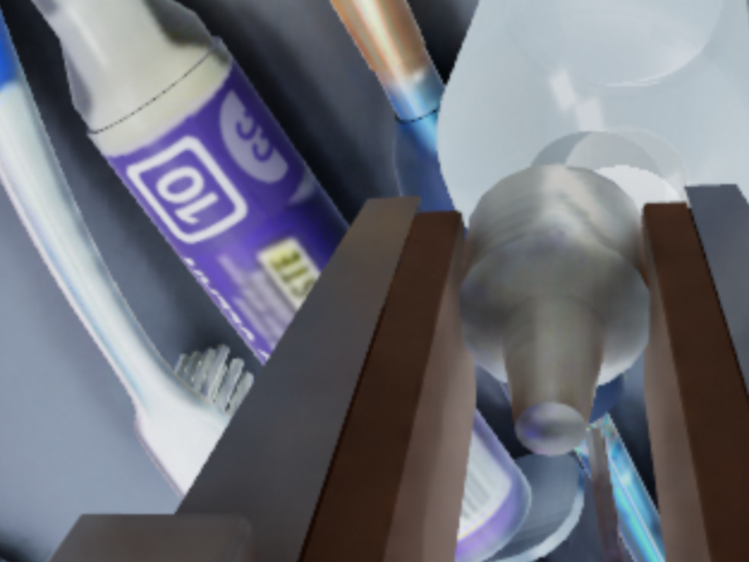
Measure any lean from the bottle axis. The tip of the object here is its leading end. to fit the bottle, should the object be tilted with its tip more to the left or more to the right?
right
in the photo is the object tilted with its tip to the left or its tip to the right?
left
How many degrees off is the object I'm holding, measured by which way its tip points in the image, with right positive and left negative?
-3°
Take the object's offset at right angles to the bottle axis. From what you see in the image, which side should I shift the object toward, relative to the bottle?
The right
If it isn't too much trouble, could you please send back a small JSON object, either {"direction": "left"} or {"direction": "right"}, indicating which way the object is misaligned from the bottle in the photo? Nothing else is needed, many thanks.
{"direction": "left"}
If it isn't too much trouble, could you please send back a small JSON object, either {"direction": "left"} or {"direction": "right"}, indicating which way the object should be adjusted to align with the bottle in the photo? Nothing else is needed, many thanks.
{"direction": "right"}
